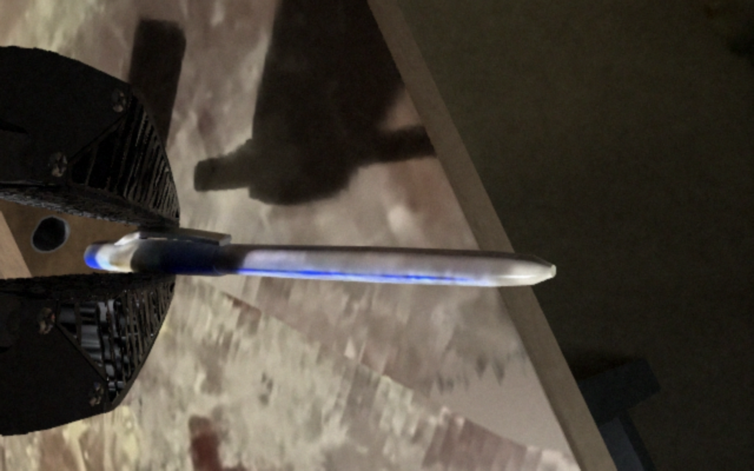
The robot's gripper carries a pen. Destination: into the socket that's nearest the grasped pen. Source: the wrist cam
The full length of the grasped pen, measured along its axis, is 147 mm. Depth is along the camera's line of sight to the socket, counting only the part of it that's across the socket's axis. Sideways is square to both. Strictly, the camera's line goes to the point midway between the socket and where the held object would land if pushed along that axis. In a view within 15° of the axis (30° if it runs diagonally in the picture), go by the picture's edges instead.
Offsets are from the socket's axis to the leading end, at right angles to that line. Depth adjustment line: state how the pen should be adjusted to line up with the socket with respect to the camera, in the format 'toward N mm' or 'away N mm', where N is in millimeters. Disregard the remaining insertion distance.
toward 3 mm
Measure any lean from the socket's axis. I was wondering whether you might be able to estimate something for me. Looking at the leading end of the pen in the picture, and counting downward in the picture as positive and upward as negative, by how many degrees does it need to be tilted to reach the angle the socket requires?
-13°
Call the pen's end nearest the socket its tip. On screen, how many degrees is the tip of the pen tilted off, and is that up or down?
13°, down
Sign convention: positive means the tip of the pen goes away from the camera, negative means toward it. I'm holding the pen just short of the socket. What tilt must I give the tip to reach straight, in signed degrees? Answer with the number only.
-11
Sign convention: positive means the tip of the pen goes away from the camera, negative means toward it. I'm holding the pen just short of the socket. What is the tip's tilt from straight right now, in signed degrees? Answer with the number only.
11
